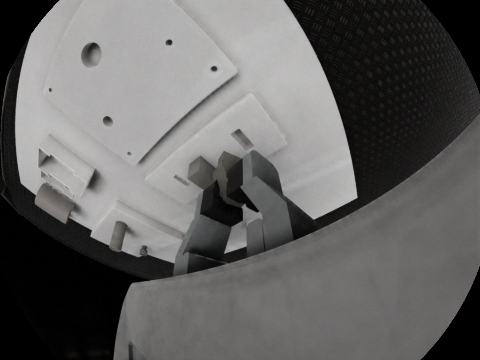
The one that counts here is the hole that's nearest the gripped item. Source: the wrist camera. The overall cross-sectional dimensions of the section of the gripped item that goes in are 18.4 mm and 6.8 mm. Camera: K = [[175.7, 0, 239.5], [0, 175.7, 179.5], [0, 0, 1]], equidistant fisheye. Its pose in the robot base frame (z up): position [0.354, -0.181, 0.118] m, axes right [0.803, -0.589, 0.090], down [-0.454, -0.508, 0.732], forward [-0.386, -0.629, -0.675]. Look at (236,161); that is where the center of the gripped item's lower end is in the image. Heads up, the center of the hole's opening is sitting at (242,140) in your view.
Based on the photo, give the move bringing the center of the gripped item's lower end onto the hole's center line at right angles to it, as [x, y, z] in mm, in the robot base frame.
[0.9, -10.5, 0.0]
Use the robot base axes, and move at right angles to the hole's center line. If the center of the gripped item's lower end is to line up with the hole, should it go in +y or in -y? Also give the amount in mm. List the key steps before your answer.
Move right ≈ 5.9 mm, along [0.87, -0.49, 0.00]
Move away from the camera ≈ 8.7 mm, along [-0.49, -0.87, 0.00]
y: 5.9 × -0.49 + 8.7 × -0.87 = -10.5 mm
Answer: -y, 10.5 mm
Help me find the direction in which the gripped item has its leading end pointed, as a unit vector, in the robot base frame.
[0.05, -0.05, -1.00]
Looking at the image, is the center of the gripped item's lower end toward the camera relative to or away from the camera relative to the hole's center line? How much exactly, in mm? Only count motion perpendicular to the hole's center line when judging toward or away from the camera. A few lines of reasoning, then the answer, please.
Leading end at (236,161), hole at (242,140)
Gap along the axis ≈ 31.2 mm
Pushed straight in, it lands at (232,131)
Its miss has a component of 10.4 px toward the camera
Scale that way ≈ 1.2 px/mm
Offset = 10.4 / 1.2 = 8.7 mm
Answer: Toward, 8.7 mm
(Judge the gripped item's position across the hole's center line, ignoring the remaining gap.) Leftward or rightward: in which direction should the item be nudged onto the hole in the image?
Rightward
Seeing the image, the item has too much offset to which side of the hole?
The left
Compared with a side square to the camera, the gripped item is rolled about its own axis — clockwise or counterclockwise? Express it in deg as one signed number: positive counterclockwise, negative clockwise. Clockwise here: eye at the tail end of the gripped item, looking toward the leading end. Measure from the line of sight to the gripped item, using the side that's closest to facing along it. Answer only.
-30
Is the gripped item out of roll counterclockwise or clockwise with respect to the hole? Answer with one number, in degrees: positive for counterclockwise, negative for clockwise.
24
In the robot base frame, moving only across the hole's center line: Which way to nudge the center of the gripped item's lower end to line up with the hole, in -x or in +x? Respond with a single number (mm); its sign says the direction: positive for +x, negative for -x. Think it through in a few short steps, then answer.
Move right ≈ 5.9 mm, along [0.87, -0.49, 0.00]
Move away from the camera ≈ 8.7 mm, along [-0.49, -0.87, 0.00]
x: 5.9 × 0.87 + 8.7 × -0.49 = 0.9 mm
Answer: 0.9
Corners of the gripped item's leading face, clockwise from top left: (223,150), (253,163), (247,171), (218,159)
